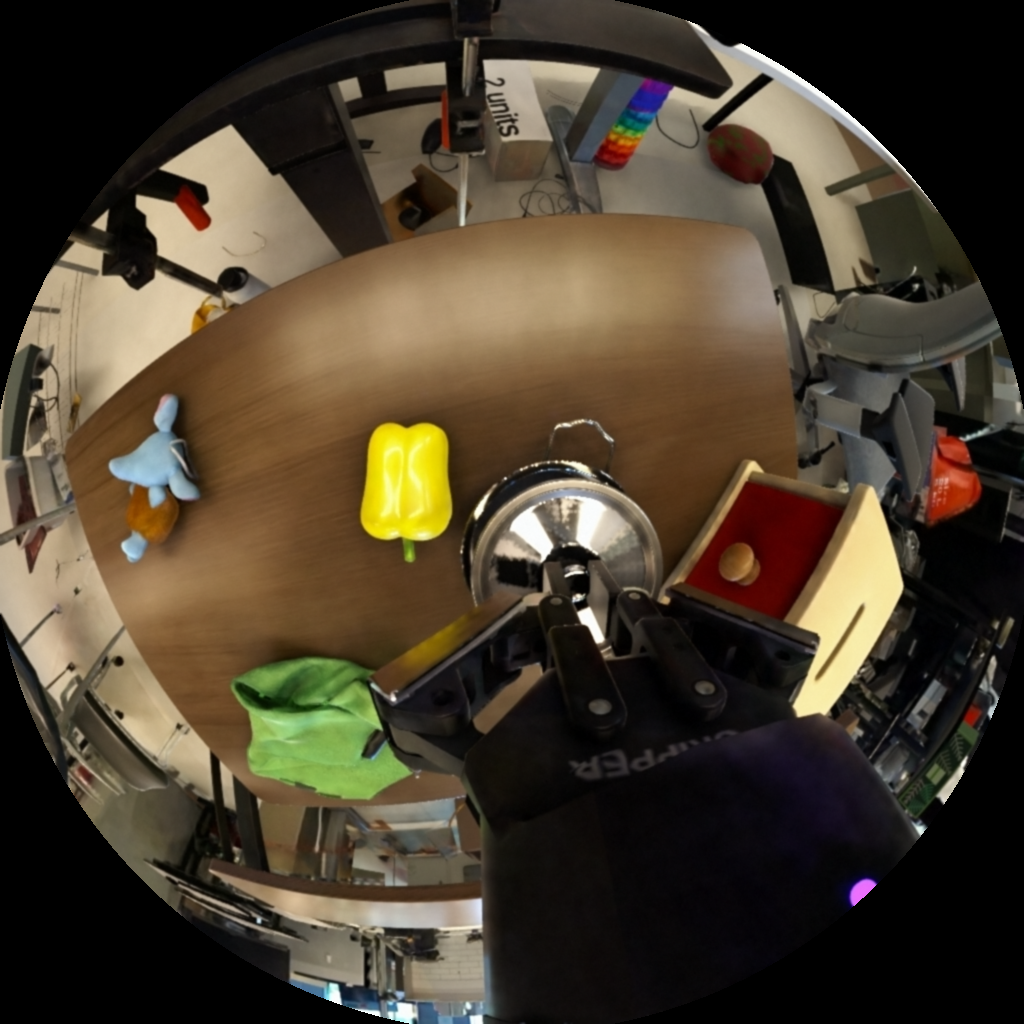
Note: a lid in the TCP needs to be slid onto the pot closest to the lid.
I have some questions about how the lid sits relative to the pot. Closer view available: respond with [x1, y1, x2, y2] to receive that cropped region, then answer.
[360, 340, 740, 720]
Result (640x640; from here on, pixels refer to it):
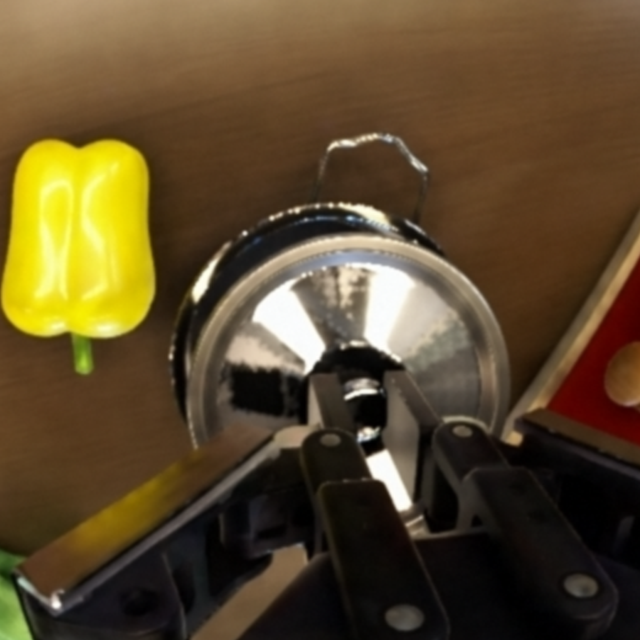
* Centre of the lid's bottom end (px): (354, 400)
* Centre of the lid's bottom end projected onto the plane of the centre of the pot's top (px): (340, 380)

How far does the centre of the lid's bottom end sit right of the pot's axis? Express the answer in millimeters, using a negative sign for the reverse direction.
3.5

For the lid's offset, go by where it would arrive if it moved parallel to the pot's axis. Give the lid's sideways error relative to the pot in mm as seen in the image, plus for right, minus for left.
+3.5 mm

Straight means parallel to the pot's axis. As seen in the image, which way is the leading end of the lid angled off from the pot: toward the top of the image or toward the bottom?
bottom

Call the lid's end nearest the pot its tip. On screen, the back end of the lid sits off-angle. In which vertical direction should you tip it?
Down
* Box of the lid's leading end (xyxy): [210, 255, 487, 528]
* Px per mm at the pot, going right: 3.1
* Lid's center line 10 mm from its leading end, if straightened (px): (364, 415)
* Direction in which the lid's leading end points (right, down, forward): [-0.02, -0.07, 1.00]

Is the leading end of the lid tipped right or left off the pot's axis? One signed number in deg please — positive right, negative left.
7.2

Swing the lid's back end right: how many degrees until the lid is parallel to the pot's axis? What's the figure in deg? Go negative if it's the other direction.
7.2
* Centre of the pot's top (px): (330, 362)
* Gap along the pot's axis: 14.9 mm

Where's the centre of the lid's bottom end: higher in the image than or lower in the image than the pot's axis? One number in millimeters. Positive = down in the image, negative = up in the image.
6.4

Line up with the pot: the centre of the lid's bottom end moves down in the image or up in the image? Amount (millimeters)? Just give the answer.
Up, 6.4 mm
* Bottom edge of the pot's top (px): (323, 495)
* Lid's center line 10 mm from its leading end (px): (360, 409)
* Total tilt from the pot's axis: 13.1°
